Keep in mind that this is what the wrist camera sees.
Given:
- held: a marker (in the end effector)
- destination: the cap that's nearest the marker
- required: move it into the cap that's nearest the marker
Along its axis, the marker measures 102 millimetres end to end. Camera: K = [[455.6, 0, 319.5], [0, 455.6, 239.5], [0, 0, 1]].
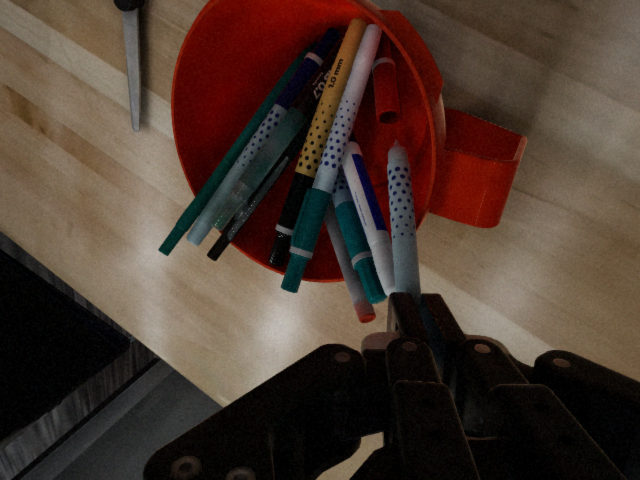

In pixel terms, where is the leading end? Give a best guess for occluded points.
[396, 140]
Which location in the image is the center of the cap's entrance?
[389, 117]
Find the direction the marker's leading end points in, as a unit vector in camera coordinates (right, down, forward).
[0.02, -0.88, 0.48]
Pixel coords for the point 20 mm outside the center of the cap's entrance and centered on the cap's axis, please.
[392, 152]
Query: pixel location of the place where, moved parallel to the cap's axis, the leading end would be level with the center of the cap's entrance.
[393, 113]
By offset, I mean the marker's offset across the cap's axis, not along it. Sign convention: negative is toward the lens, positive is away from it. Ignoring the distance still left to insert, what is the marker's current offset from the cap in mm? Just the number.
-2.5
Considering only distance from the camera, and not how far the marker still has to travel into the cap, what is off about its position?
It is too close to the camera
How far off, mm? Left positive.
-2.4 mm
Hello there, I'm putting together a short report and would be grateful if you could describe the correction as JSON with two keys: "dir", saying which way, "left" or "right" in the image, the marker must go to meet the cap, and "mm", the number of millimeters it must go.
{"dir": "left", "mm": 2.4}
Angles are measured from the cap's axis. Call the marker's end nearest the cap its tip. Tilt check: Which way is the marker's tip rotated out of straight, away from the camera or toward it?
The tip is rotated 4° away from the camera.
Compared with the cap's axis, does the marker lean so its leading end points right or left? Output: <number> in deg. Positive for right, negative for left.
1
